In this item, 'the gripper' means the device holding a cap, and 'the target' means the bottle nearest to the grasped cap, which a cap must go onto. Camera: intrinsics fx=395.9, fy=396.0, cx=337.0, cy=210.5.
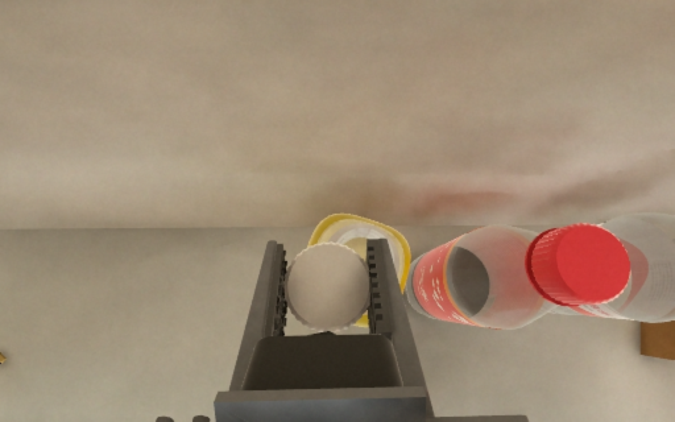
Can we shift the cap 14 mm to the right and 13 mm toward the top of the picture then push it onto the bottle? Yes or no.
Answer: No. Swing the cap's back end 5° toward the bottom of the picture, pivoting on its lower end. Then make that move, and guide it straight on.
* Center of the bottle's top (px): (363, 258)
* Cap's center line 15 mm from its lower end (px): (328, 285)
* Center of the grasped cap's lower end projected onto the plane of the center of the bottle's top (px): (328, 290)
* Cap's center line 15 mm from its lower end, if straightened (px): (328, 289)
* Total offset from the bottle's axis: 19 mm
